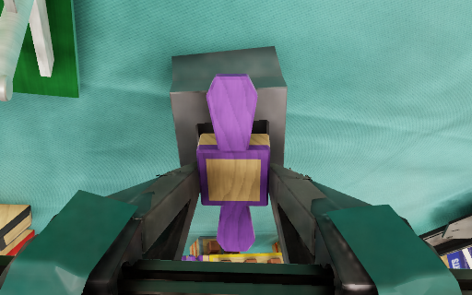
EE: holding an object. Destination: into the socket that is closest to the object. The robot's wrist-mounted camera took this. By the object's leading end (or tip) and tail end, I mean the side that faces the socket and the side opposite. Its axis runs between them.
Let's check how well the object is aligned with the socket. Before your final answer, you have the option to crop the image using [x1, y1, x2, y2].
[190, 80, 320, 210]
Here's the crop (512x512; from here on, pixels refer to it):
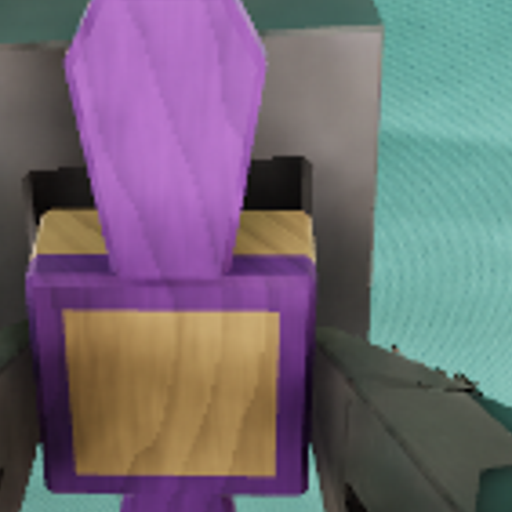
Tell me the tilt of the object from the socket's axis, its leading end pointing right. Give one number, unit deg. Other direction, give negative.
5
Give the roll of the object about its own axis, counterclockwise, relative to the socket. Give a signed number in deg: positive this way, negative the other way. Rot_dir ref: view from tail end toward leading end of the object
-1
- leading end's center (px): (178, 316)
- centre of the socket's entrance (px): (172, 286)
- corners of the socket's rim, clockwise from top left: (21, 170), (313, 155), (308, 389), (46, 403)
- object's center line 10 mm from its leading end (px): (175, 365)
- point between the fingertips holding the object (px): (178, 323)
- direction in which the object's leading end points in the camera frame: [0.04, -0.54, 0.84]
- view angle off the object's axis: 35 degrees
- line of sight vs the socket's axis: 33 degrees
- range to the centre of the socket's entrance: 17.1 cm
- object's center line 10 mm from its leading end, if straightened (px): (182, 364)
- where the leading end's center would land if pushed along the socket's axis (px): (176, 286)
